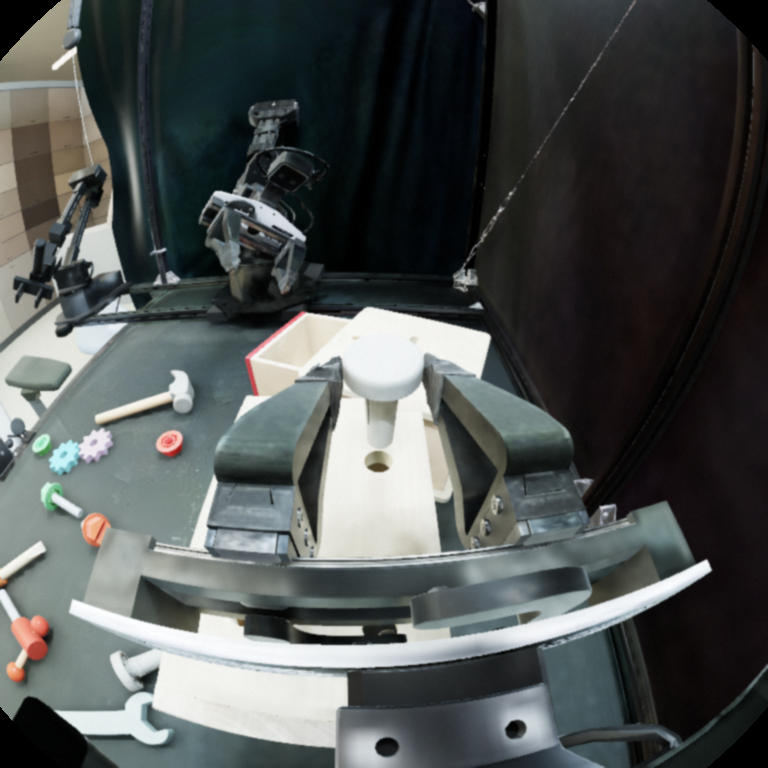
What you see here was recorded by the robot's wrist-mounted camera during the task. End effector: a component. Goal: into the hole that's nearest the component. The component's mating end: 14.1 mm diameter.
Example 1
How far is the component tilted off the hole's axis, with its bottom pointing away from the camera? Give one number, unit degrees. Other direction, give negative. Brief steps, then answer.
Bottom at (379, 438)
50 mm back along its center line: (383, 365)
If it were straight, that would be at (383, 358)
The difference has a component of 6.9 px towards the camera
At about 1.32 px/mm, that's 6.9 / 1.32 = 5.2 mm
Its rear end leans asin(5.2 / 50) = 6° that way, so its bottom points away from the camera
Answer: 6
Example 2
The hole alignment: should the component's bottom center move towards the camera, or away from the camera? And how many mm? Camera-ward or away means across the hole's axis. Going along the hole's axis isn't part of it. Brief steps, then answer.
Bottom at (379, 438), hole at (378, 461)
Gap along the axis ≈ 23.5 mm
Pushed straight in, it lands at (378, 466)
Its miss has a component of 5.3 px towards the camera
Scale that way ≈ 1.34 px/mm
Offset = 5.3 / 1.34 = 4.0 mm
Answer: Away, 4.0 mm
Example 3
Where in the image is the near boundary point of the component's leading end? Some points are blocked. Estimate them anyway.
(379, 449)
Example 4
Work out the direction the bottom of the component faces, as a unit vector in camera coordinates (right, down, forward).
[-0.04, 0.72, 0.69]
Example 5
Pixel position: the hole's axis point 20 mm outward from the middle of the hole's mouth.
(379, 437)
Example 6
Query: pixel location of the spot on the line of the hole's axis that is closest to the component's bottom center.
(379, 433)
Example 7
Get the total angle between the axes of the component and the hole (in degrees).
6°
